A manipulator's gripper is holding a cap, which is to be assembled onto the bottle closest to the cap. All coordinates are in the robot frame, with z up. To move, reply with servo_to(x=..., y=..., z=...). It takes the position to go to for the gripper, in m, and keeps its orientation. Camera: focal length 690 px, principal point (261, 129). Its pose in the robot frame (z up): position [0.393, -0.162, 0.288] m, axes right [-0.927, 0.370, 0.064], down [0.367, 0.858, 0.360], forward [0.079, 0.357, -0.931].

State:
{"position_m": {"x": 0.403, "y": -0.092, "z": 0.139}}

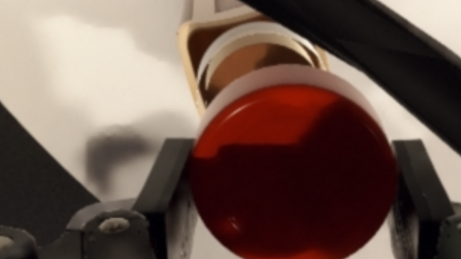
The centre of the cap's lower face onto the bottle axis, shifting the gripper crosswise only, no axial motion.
servo_to(x=0.406, y=-0.094, z=0.139)

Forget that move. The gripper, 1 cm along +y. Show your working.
Now at {"x": 0.403, "y": -0.092, "z": 0.139}
Move by {"x": 0.000, "y": 0.010, "z": 0.000}
x: 0.403 + 0.000 = 0.403
y: -0.092 + 0.010 = -0.082
z: 0.139 + 0.000 = 0.139
So: servo_to(x=0.403, y=-0.082, z=0.139)
